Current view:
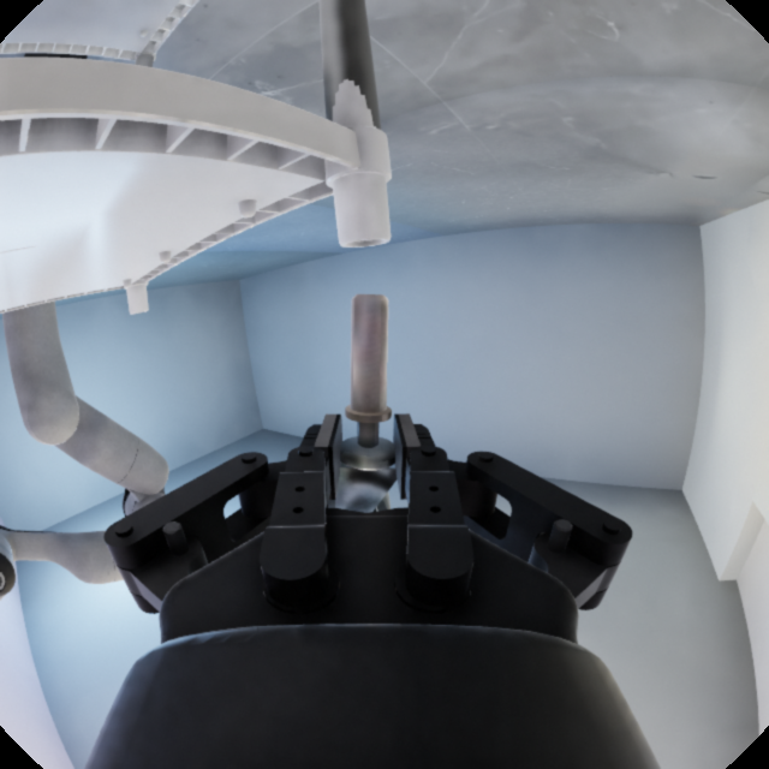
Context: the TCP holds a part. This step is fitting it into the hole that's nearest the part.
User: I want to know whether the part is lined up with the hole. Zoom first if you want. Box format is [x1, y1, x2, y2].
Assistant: [250, 180, 520, 450]
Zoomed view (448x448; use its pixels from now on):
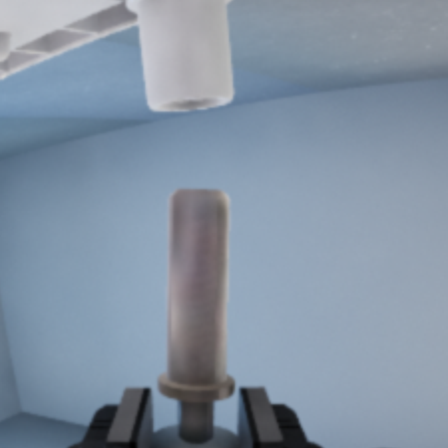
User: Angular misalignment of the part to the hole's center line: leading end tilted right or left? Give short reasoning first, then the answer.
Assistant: Leading end at (199, 189)
50 mm back along its center line: (193, 391)
If it were straight, that would be at (220, 389)
The difference has a component of 27.0 px left
At about 3.96 px/mm, that's 27.0 / 3.96 = 6.8 mm
Its tail end leans asin(6.8 / 50) = 8° that way, so its leading end points right
Answer: right
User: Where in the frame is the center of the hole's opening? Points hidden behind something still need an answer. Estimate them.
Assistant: (191, 104)
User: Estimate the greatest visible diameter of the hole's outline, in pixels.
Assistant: 66 px
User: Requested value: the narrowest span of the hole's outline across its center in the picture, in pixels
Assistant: 10 px
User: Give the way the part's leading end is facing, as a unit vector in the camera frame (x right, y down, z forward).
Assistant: [0.04, -0.97, -0.23]
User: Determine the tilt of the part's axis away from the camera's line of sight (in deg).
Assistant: 89°
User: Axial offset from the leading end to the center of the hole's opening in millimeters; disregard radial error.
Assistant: 20.4 mm
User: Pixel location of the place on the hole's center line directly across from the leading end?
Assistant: (199, 189)
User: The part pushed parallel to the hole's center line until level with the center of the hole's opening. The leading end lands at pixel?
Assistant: (190, 105)
